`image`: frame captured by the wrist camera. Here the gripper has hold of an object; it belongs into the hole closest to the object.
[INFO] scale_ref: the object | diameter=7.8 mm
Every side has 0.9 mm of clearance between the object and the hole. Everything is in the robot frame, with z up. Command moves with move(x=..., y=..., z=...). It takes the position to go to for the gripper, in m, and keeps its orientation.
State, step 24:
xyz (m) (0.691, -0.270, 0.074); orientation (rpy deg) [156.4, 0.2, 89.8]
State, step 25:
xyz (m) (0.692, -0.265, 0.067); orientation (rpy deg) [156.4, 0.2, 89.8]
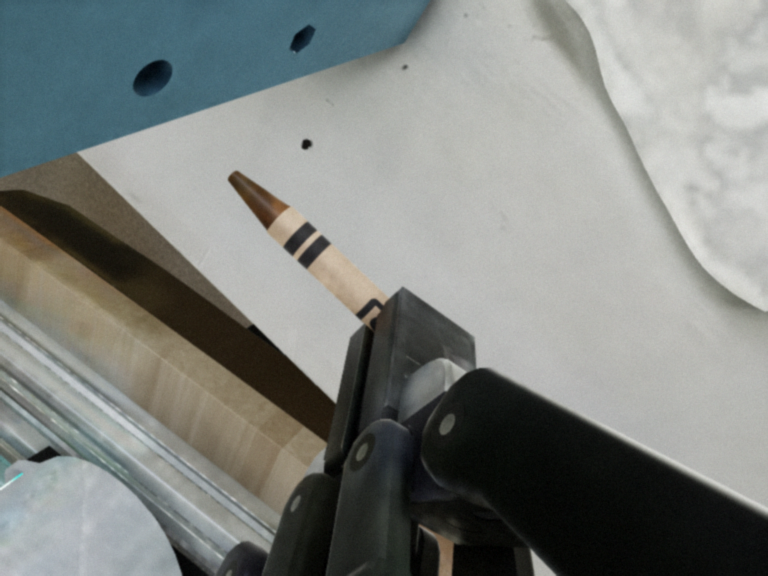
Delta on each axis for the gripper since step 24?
(0.001, 0.005, -0.007)
